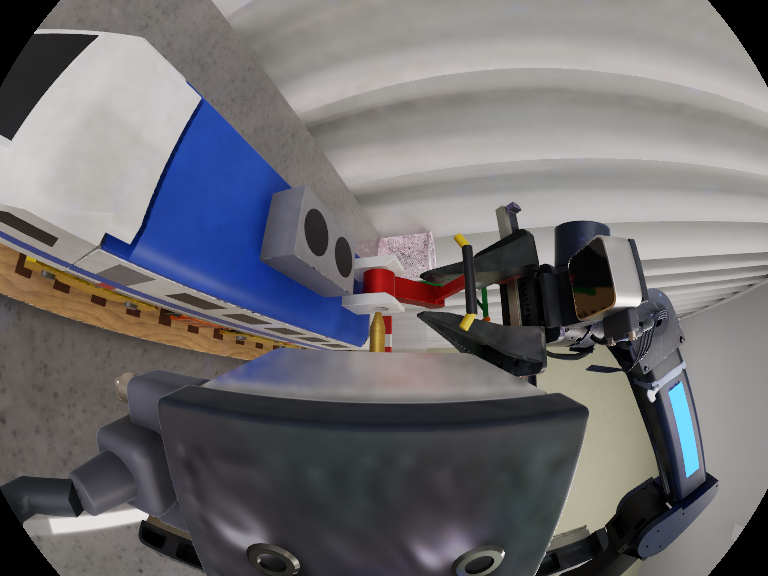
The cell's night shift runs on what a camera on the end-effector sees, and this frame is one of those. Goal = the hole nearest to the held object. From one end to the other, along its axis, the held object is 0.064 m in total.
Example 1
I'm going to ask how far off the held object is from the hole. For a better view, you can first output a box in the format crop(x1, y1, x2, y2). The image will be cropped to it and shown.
crop(340, 260, 440, 360)
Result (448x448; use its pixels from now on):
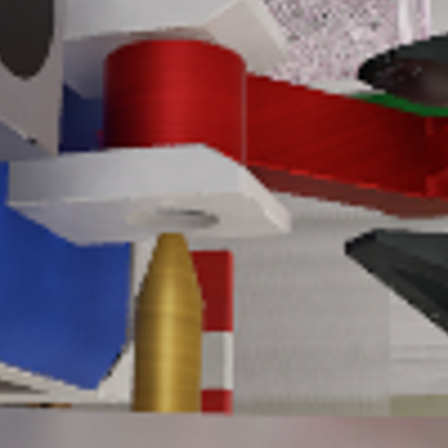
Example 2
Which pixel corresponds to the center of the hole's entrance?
x=172, y=218
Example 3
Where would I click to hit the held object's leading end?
x=171, y=235
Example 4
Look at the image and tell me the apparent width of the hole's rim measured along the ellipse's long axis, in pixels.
83 px
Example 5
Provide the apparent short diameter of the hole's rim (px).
19 px
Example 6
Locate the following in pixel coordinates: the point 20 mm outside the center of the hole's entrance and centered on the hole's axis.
x=165, y=382
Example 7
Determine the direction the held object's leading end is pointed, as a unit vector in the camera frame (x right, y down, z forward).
[0.03, -0.96, 0.27]
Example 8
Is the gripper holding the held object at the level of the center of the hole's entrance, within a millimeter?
no
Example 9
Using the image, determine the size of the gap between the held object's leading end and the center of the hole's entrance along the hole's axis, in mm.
3.0 mm
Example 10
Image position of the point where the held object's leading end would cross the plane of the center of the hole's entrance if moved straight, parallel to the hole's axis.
x=172, y=210
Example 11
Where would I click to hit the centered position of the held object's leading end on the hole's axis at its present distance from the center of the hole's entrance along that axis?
x=171, y=242
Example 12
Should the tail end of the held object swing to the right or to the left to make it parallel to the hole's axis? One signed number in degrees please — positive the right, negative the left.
-1
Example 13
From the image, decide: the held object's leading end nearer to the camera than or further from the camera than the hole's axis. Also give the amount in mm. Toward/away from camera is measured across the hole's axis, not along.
Can't tell exactly from this view: somewhere between 8.0 mm nearer and 3.0 mm further. I'd look again from closer, or from another side.
